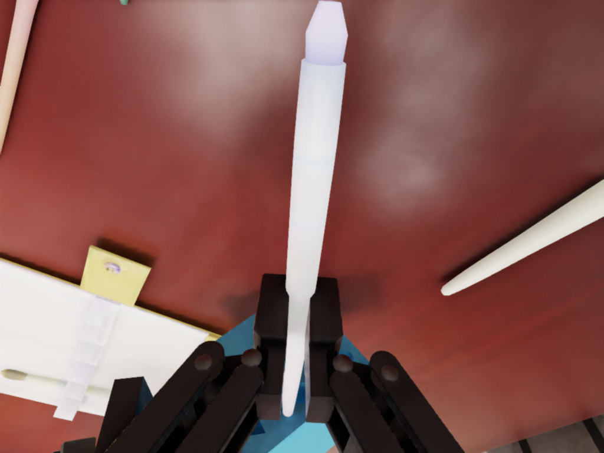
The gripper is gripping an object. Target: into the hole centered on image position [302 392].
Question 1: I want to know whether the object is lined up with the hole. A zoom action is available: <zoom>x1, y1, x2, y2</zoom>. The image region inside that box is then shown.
<zoom>230, 343, 340, 453</zoom>
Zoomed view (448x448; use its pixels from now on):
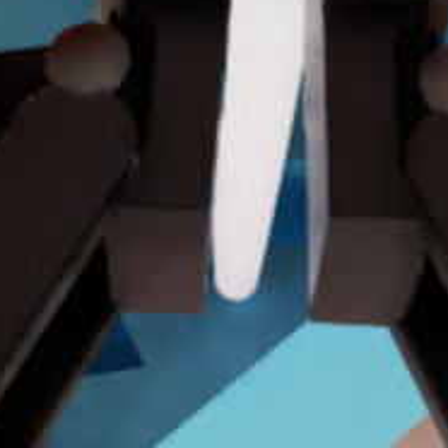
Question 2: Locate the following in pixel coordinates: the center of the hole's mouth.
(295, 201)
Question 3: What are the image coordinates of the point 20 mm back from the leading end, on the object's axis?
(244, 196)
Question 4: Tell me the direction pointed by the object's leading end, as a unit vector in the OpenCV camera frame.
[-0.07, 0.76, 0.65]
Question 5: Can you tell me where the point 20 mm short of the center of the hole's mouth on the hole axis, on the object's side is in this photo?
(240, 109)
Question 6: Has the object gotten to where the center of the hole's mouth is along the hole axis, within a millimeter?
Yes
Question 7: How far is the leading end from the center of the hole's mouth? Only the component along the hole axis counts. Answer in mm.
0.4 mm
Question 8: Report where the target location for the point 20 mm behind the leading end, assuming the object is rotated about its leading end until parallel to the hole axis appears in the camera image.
(172, 194)
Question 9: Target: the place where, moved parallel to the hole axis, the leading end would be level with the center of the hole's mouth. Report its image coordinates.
(237, 284)
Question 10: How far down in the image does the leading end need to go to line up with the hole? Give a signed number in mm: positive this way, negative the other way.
-7.6
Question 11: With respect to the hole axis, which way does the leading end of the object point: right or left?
Left
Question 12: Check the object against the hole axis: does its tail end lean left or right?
Right
